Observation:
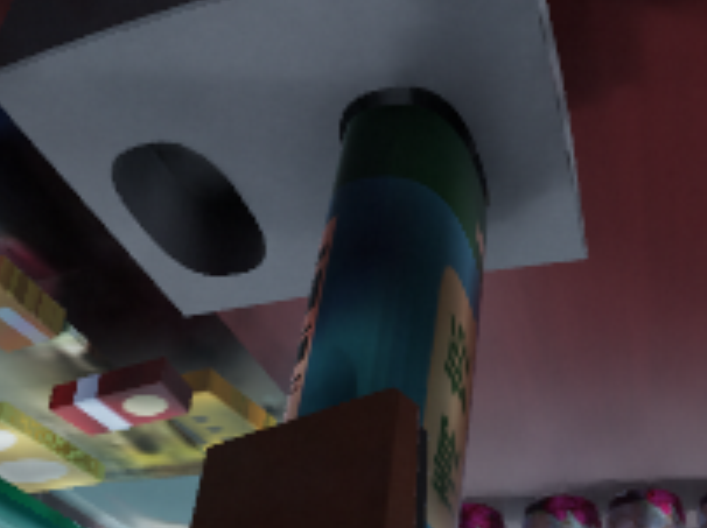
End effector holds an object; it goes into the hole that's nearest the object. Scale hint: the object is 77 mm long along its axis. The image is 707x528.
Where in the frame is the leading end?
(418,188)
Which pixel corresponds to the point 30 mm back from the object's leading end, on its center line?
(397,337)
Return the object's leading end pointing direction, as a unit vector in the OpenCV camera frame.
[0.14, -0.91, 0.40]
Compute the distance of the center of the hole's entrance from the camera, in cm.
15.4 cm
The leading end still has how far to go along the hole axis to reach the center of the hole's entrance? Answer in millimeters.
3.5 mm
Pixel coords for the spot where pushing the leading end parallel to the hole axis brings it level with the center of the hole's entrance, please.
(418,173)
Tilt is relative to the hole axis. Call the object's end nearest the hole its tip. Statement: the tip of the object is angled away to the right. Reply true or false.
true
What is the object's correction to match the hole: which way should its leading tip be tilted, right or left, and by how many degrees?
Left, 6 degrees
